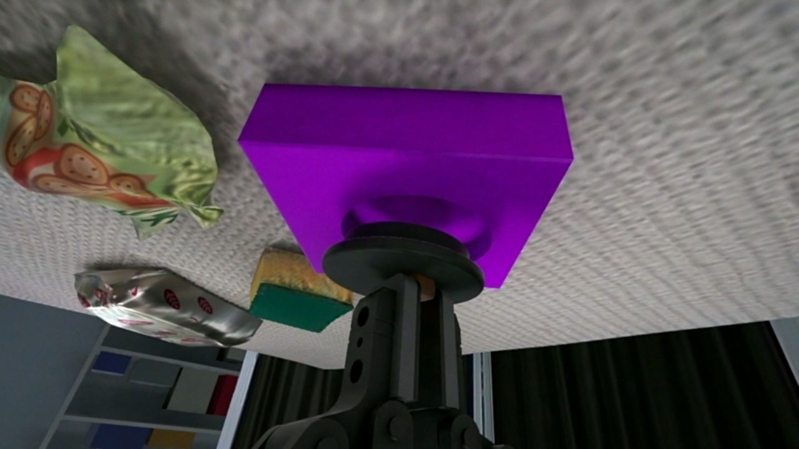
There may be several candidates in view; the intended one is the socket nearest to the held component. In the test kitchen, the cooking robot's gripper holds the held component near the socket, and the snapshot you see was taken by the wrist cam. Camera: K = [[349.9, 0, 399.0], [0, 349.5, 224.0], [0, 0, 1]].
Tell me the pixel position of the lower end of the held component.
[405, 251]
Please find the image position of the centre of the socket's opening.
[415, 239]
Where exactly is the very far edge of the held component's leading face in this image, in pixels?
[403, 273]
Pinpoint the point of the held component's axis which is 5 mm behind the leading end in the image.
[403, 263]
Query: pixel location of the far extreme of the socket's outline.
[411, 269]
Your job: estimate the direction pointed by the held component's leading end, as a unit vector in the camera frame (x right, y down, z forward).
[0.13, -0.88, 0.46]
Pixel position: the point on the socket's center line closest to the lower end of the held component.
[413, 261]
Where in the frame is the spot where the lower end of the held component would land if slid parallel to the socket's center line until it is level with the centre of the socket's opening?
[408, 228]
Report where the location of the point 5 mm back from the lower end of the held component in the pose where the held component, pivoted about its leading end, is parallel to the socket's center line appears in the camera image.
[404, 263]
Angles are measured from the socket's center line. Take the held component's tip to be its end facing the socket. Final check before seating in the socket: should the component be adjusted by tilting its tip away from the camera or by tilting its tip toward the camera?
It should be adjusted by tilting its tip 3° away from the camera.
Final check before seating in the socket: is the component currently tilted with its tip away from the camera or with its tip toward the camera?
It is tilted with its tip 3° toward the camera.
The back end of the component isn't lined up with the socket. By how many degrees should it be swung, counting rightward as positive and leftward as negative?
+2°
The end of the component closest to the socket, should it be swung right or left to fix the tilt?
It should be swung left.
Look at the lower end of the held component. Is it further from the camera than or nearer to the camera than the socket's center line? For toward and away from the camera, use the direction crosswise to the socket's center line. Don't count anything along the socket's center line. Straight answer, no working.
nearer
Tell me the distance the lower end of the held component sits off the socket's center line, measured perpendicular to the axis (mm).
8.9
